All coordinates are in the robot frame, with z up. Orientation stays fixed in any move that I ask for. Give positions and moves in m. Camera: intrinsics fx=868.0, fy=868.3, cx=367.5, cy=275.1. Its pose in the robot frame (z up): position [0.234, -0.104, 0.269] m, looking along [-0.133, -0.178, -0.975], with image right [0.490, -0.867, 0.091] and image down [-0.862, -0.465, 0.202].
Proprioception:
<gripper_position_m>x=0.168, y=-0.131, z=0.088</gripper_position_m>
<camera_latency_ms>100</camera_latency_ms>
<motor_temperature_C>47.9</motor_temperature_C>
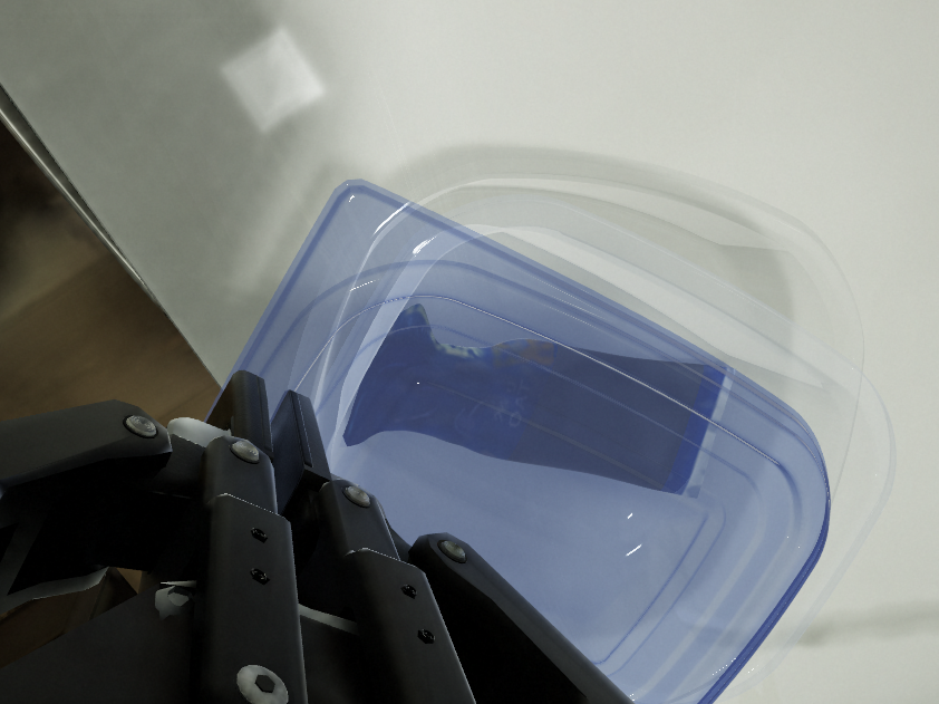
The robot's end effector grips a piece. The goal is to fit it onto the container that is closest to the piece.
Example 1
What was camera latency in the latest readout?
100 ms
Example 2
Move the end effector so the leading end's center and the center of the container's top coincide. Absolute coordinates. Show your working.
Now at x=0.168, y=-0.131, z=0.088
Move by x=0.020, y=-0.020, z=-0.011
x: 0.168 + 0.020 = 0.188
y: -0.131 - 0.020 = -0.151
z: 0.088 - 0.011 = 0.077
Answer: x=0.188, y=-0.151, z=0.077
